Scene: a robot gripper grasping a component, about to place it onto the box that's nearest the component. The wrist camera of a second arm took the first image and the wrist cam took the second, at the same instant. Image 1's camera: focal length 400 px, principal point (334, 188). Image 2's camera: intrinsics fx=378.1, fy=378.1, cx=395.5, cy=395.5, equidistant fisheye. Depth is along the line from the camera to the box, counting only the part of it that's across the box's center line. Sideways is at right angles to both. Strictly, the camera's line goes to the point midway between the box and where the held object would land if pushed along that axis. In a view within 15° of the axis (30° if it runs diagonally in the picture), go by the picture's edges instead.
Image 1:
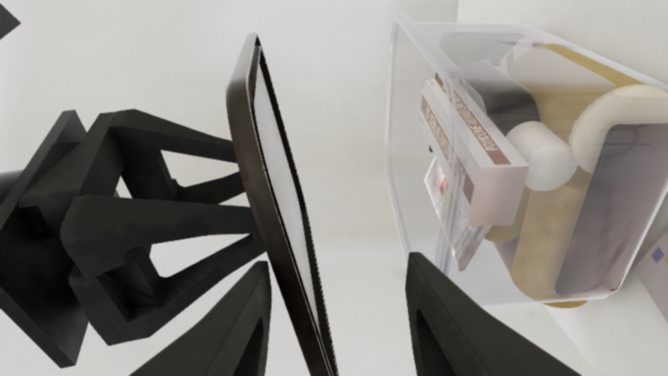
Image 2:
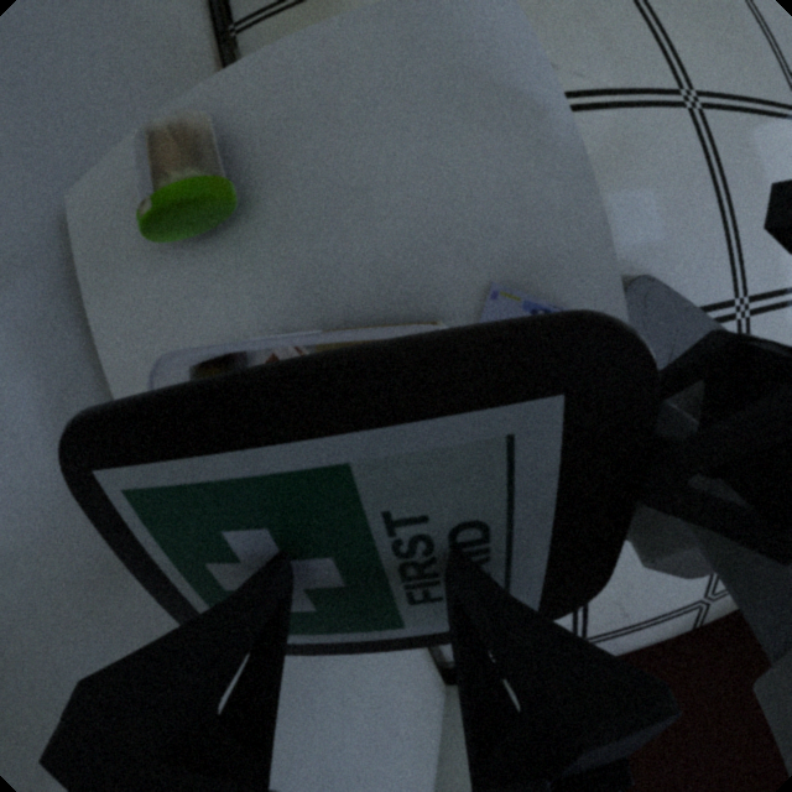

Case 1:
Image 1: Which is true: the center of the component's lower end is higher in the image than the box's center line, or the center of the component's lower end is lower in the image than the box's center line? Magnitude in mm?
Lower, 18.4 mm
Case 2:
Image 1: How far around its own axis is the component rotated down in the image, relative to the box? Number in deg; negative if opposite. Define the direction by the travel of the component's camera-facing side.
-4.6
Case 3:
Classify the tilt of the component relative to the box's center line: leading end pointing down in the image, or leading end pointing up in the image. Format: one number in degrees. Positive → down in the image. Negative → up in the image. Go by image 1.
-13.1
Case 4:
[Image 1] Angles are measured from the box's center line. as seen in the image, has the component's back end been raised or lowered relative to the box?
it's been lowered.
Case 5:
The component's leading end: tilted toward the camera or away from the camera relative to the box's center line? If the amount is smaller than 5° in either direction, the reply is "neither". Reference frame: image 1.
neither
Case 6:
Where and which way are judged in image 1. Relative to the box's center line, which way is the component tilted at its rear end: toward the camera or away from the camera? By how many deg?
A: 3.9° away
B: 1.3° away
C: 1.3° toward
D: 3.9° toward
D
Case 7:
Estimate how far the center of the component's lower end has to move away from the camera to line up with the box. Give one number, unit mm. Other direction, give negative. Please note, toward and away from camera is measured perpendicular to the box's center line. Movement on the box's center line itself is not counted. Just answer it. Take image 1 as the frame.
41.4
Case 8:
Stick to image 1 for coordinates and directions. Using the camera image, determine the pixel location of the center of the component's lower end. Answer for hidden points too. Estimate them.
(292, 182)
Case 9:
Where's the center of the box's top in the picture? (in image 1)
(404, 146)
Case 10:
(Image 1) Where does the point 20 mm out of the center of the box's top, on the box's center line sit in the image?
(370, 146)
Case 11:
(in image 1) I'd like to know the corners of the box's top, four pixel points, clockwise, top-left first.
(390, 6), (461, 90), (423, 347), (383, 166)
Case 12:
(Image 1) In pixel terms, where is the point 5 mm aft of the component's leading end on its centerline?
(282, 184)
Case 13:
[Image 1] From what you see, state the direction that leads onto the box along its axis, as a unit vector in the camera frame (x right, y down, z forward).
[1.00, -0.02, -0.01]
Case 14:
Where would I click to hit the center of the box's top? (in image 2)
(297, 467)
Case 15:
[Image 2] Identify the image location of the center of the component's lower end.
(353, 553)
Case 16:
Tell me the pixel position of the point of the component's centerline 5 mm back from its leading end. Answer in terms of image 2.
(353, 565)
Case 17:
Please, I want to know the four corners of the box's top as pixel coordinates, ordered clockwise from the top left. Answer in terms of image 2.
(136, 356), (487, 321), (485, 569), (195, 546)
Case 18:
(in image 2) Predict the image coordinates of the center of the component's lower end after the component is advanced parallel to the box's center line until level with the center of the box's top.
(386, 462)
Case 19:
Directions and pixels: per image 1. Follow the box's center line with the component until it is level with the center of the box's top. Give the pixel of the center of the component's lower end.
(418, 179)
